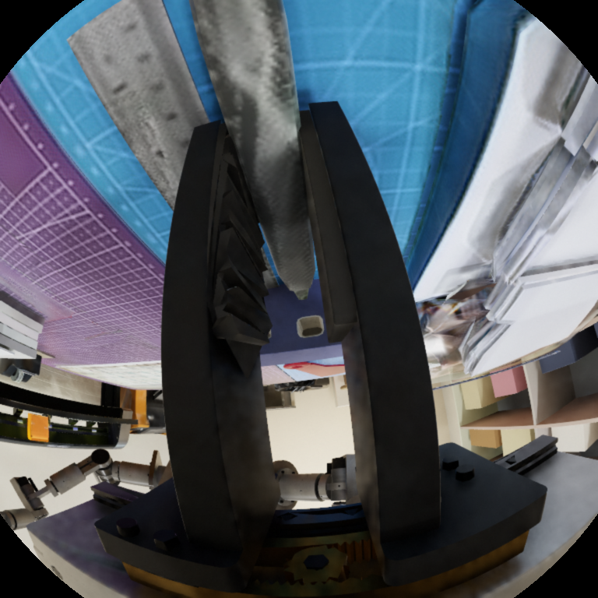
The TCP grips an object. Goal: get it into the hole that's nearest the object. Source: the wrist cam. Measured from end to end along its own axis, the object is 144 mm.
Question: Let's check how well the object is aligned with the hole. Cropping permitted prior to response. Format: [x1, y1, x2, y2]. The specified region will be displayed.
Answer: [230, 250, 340, 360]
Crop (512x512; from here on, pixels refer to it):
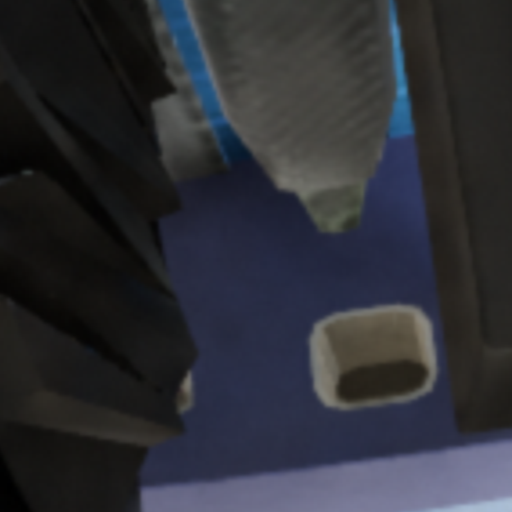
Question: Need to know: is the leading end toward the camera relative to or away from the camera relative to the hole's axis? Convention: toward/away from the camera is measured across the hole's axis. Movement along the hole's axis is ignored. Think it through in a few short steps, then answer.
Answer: Leading end at (339, 228), hole at (372, 356)
Gap along the axis ≈ 16.7 mm
Pushed straight in, it lands at (356, 289)
Its miss has a component of 68.2 px away from the camera
Scale that way ≈ 8.26 px/mm
Offset = 68.2 / 8.26 = 8.3 mm
Final answer: Away
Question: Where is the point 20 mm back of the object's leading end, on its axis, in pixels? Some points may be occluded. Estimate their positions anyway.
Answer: (318, 134)
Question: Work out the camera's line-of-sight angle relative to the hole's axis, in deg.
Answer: 19°
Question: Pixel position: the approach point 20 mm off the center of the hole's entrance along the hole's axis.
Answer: (353, 289)
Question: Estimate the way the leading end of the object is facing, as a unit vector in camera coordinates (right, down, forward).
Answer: [0.11, 0.41, 0.91]
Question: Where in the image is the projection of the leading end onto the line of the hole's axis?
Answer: (357, 302)
